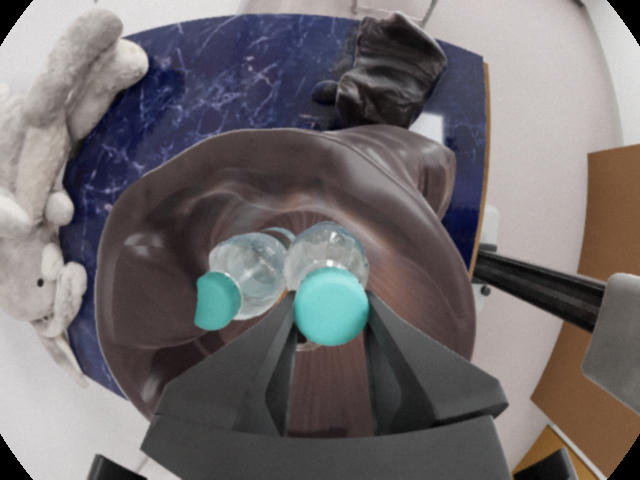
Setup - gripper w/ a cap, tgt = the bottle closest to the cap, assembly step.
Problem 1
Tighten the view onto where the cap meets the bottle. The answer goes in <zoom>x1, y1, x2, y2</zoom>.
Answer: <zoom>260, 230, 380, 350</zoom>
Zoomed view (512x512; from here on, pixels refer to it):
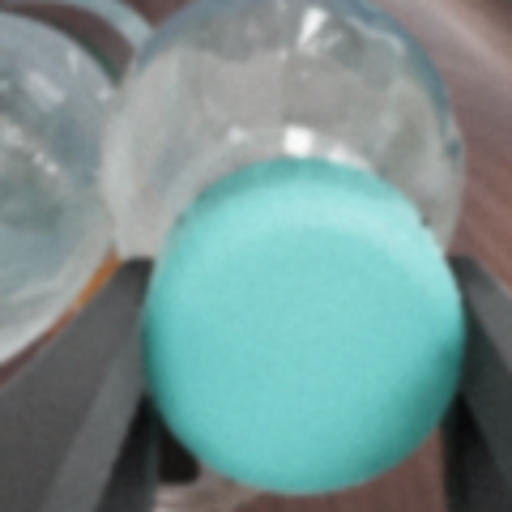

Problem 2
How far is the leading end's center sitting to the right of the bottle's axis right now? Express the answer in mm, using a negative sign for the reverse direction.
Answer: 2.4

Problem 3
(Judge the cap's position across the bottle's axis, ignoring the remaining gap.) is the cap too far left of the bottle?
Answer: no

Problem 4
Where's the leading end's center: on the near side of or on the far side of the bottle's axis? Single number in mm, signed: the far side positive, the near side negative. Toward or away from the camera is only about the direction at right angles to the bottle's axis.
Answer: -1.9

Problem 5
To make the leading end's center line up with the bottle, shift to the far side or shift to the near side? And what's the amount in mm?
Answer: Far side, 1.9 mm

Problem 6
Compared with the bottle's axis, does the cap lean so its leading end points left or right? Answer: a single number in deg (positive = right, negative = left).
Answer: -1

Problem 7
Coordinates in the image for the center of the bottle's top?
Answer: [278, 248]

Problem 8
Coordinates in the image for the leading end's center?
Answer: [299, 301]

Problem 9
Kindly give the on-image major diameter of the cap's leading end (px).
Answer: 296 px

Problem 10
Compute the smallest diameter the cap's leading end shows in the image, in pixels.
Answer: 277 px

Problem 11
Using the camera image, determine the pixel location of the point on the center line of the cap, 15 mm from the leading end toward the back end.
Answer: [303, 351]

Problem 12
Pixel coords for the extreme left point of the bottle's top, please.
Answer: [154, 247]

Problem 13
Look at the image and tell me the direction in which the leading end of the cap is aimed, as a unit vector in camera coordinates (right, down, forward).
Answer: [0.01, -0.08, 1.00]

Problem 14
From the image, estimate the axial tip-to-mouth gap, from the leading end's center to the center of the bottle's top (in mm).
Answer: 26.9 mm

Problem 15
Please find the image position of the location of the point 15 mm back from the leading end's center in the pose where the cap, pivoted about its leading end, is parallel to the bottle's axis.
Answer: [301, 353]

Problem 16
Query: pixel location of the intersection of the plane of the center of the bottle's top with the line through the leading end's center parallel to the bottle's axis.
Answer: [297, 234]
